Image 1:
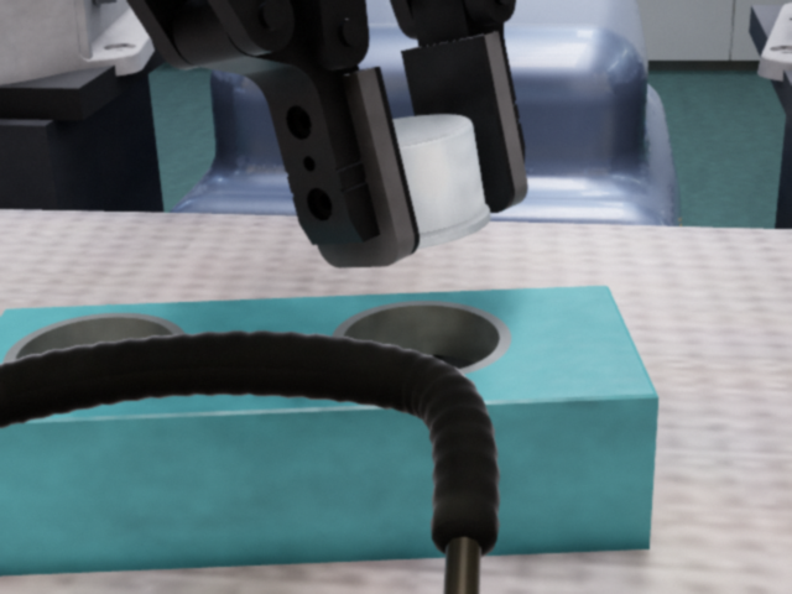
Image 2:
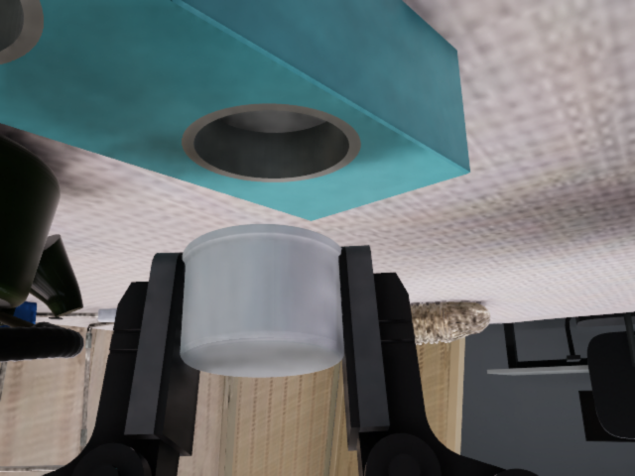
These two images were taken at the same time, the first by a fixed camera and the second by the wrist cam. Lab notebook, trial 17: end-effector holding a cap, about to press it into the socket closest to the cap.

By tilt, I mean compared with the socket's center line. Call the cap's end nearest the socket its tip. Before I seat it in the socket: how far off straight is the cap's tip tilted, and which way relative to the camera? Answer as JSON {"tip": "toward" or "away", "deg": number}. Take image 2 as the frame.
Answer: {"tip": "away", "deg": 10}
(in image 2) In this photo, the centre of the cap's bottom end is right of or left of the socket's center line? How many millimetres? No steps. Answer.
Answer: 1.6 mm left
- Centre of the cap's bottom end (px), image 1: (411, 229)
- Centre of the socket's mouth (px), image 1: (420, 337)
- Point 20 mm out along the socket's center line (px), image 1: (418, 254)
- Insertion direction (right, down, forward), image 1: [0.03, 0.91, 0.41]
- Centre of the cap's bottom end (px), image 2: (264, 260)
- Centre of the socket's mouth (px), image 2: (272, 149)
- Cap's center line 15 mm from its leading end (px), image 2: (264, 328)
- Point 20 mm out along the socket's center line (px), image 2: (272, 233)
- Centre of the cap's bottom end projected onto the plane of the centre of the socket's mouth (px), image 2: (265, 148)
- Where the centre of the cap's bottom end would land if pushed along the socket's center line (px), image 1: (414, 339)
